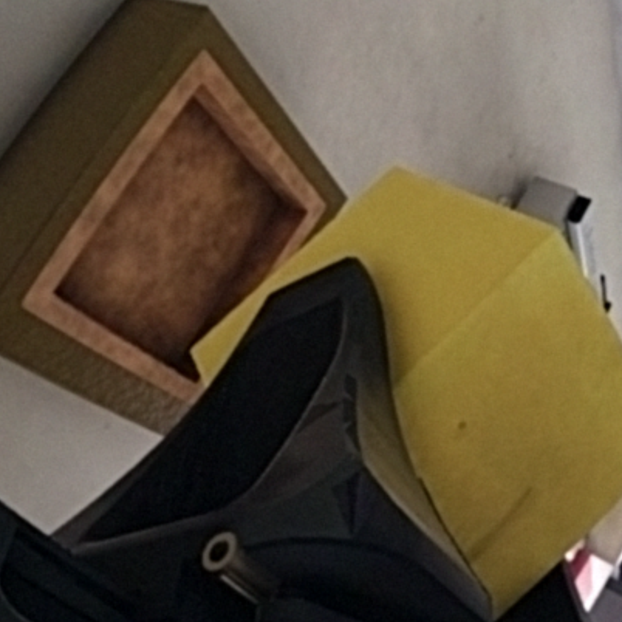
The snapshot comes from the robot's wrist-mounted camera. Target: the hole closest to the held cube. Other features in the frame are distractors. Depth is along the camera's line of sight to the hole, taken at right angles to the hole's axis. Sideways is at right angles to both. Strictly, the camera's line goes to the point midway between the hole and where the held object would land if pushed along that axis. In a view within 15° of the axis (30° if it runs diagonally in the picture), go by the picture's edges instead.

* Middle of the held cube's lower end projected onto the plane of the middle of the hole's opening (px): (223,268)
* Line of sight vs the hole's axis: 45°
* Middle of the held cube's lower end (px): (370,345)
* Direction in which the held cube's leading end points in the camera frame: [-0.40, -0.27, 0.88]
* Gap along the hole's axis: 51.2 mm
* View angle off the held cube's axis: 33°
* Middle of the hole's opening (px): (196,247)
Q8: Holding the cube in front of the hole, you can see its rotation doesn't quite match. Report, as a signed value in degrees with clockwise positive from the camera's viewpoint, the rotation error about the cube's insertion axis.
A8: +7 degrees
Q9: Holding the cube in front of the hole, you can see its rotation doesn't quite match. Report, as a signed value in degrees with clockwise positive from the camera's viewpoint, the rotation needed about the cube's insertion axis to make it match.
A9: -7 degrees
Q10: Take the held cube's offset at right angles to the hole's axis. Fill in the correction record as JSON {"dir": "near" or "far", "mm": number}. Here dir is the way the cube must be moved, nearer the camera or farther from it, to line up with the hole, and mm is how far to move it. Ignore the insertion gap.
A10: {"dir": "near", "mm": 13.0}
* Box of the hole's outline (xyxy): [50, 81, 309, 384]
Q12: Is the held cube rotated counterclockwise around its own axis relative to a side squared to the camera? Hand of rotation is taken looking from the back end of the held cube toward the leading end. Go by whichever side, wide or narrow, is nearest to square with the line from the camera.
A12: No
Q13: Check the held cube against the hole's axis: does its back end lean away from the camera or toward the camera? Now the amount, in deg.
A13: Toward, 29°
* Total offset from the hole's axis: 13.1 mm
